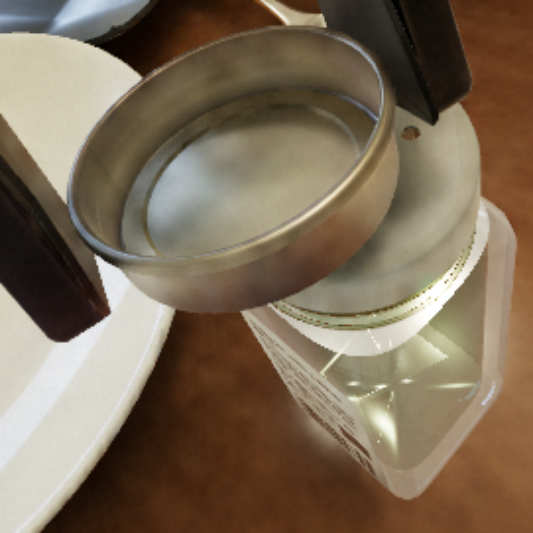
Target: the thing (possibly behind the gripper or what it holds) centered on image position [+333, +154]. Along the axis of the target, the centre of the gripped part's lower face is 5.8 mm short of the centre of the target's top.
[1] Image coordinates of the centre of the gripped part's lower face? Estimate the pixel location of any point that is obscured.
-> [250, 187]

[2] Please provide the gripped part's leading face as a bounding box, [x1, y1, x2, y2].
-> [116, 91, 400, 315]

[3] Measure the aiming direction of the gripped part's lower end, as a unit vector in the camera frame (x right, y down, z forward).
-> [0.36, 0.71, 0.61]

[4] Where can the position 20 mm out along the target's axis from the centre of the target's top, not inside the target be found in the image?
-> [307, 57]

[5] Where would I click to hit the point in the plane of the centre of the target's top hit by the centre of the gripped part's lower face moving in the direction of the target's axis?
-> [260, 210]

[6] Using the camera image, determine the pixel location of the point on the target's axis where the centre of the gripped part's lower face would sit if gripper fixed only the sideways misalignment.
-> [326, 129]

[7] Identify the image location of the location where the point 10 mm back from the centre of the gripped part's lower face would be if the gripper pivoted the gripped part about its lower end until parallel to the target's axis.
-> [230, 142]

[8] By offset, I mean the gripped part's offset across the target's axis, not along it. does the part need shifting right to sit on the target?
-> yes

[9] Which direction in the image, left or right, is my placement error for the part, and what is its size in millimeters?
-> Left, 12.6 mm

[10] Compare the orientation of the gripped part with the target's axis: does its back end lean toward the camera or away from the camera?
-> away

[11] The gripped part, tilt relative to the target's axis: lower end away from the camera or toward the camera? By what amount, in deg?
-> toward, 11°

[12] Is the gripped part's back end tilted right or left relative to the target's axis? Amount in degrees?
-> left, 3°

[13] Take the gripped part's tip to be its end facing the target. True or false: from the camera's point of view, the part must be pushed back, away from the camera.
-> True
